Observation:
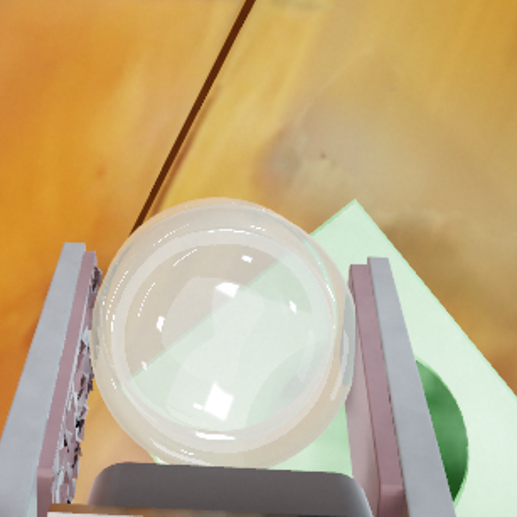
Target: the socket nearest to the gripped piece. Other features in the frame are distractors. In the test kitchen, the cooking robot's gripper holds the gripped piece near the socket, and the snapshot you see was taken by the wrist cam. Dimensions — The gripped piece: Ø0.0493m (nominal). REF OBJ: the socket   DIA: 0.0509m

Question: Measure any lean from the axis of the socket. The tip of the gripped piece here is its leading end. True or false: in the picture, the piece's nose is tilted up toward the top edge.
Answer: True

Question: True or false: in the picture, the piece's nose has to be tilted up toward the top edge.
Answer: False

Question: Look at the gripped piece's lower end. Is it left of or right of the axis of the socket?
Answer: Left

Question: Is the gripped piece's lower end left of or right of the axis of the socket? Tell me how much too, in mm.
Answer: Left, 24.6 mm

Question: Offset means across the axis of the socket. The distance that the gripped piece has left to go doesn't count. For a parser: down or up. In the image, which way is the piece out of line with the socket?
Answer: up

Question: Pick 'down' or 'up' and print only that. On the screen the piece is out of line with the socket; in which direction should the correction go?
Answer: down

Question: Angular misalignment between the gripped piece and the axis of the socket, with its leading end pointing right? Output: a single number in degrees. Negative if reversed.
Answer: -11

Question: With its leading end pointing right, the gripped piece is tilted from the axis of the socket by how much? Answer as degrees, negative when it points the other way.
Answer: -11
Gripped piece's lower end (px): (217, 317)
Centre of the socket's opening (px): (354, 449)
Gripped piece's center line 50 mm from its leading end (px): (222, 333)
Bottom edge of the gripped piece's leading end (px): (217, 438)
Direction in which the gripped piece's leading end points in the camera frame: [-0.01, 0.06, 1.00]

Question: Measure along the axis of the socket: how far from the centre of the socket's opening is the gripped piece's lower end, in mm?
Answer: Hard to tell from nearly end-on: probably 13 to 43 mm. A look from the side would settle it.
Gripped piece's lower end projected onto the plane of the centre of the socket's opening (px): (246, 329)
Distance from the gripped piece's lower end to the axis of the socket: 36.8 mm
